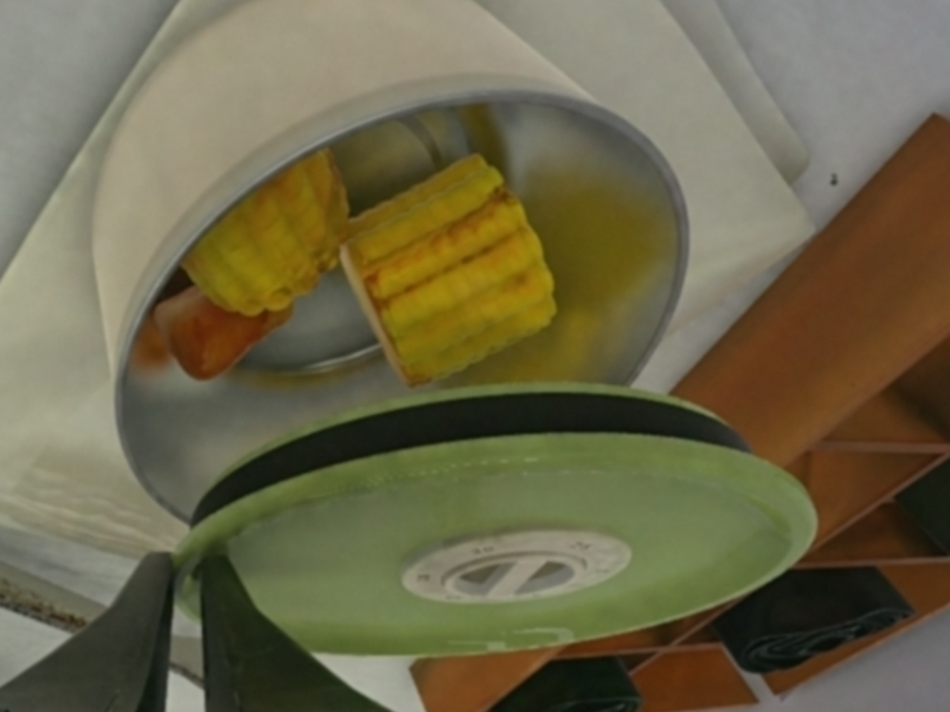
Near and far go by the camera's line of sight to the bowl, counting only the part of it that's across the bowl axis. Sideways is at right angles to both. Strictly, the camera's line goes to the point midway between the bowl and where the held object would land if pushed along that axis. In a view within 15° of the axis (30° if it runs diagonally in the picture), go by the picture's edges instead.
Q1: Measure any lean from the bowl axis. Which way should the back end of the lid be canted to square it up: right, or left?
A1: It should be canted right.
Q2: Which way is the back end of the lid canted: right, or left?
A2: It's canted left.
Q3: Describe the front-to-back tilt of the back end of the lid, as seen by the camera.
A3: Leaning away from the camera
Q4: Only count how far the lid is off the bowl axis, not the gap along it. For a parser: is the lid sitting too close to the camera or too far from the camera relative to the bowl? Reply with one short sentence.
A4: It is too far from the camera.
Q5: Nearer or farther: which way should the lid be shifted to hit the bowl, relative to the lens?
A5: Nearer
